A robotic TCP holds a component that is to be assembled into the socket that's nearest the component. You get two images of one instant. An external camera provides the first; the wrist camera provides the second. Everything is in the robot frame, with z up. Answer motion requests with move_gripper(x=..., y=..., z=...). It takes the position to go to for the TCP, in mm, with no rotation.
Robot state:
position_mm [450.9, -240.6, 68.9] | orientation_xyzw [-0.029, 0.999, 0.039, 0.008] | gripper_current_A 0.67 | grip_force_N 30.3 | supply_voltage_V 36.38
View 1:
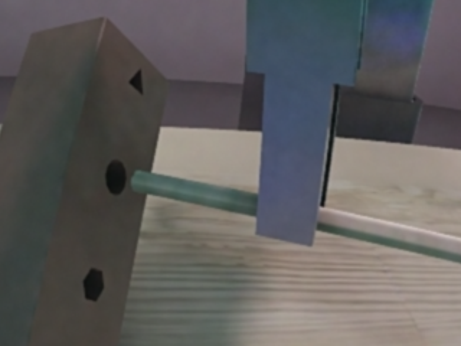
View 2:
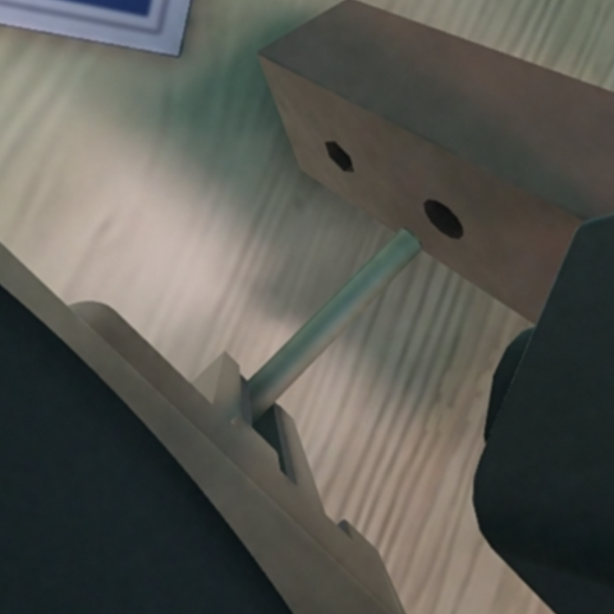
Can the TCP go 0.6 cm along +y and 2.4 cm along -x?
move_gripper(x=426.9, y=-234.6, z=68.9)
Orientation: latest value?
[-0.029, 0.999, 0.039, 0.008]
